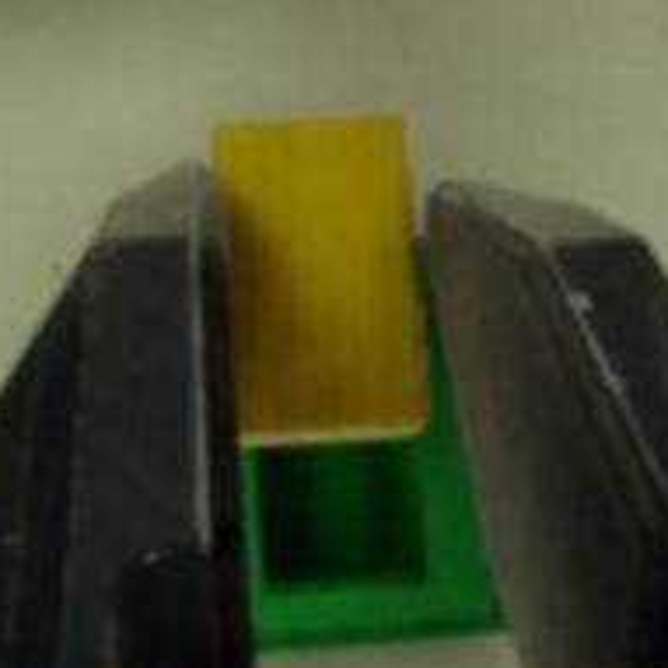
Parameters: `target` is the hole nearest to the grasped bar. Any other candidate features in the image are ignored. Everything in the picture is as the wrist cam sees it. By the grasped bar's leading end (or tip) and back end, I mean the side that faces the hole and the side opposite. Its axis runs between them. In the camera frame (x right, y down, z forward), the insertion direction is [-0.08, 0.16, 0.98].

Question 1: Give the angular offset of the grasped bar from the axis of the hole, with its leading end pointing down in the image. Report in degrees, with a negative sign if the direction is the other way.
1
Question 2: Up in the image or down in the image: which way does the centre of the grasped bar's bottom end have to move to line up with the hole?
down
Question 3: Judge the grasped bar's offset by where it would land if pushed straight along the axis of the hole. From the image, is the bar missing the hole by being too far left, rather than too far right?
Yes
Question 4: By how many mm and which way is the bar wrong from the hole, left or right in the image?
5.3 mm left
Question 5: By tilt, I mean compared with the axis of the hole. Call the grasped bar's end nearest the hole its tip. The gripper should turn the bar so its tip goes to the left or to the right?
So the tip goes to the left.
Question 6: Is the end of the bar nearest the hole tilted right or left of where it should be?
right
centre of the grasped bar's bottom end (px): (311, 296)
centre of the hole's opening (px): (335, 457)
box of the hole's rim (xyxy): [242, 321, 430, 598]
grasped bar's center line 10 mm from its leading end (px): (317, 279)
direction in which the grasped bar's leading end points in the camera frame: [0.01, 0.17, 0.99]
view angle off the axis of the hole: 9°
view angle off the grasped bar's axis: 9°
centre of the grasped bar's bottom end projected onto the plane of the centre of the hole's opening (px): (284, 323)
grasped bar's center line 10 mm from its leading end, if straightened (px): (327, 280)
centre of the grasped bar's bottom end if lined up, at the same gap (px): (371, 453)
